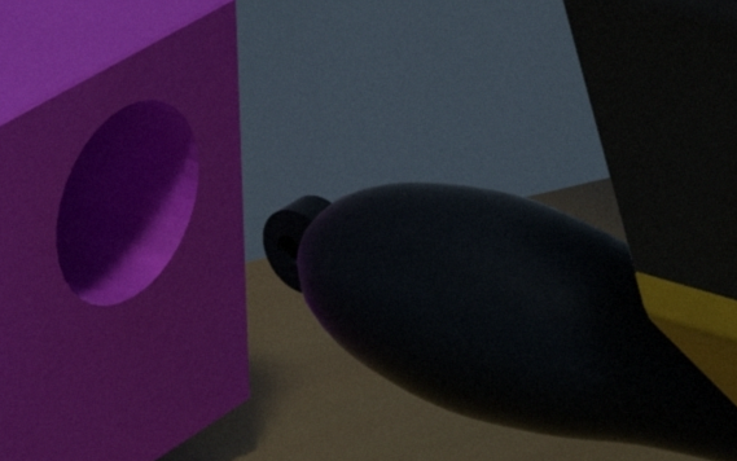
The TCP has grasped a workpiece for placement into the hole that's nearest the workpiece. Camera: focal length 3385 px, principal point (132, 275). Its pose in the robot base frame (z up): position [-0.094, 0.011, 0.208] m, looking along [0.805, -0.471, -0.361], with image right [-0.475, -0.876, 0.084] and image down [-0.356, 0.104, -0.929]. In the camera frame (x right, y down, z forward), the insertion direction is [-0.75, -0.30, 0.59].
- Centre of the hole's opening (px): (128, 203)
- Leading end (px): (274, 233)
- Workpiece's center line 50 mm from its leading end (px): (587, 338)
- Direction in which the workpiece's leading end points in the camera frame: [-0.74, -0.26, 0.62]
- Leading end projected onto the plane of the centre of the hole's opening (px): (124, 176)
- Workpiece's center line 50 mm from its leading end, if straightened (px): (590, 351)
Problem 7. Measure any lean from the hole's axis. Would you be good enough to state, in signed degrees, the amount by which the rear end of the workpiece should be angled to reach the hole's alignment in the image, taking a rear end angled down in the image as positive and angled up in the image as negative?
+2°
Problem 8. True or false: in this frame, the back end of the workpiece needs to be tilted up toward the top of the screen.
False
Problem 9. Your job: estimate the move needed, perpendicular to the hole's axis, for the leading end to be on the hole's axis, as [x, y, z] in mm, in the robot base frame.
[0.5, -1.3, -4.2]
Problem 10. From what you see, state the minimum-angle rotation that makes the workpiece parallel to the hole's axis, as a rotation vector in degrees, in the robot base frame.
[1, -2, 1]
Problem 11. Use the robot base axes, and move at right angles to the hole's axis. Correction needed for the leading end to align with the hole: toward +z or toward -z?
-z
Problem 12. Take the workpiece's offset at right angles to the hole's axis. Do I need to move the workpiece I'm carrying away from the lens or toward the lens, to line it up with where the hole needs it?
I need to move it away from the lens.
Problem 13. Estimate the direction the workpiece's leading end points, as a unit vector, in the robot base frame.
[0.94, 0.33, -0.04]
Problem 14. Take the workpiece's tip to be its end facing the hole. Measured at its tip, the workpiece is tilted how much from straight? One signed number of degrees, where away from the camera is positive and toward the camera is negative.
+2°
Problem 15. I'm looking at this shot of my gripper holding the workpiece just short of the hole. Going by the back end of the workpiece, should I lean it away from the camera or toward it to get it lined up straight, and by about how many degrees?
Away from the camera, 2°
